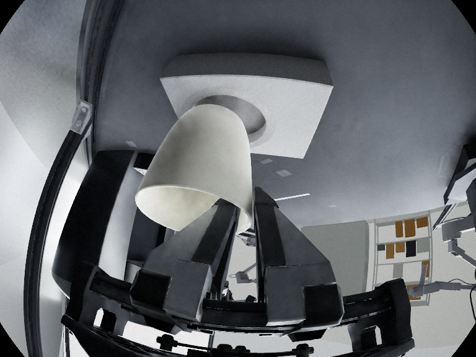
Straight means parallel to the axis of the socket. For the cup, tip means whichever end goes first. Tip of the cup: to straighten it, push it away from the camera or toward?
Toward
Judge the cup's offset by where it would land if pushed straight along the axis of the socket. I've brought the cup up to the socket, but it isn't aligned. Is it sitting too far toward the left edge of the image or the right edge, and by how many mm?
The left edge, 11.7 mm
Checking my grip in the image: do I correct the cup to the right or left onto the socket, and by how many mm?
Right, 11.7 mm
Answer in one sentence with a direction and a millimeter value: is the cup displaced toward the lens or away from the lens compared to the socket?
It is displaced 6.4 mm away from the lens.
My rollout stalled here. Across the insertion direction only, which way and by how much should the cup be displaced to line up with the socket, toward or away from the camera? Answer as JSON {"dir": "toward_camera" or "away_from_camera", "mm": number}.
{"dir": "toward_camera", "mm": 6.4}
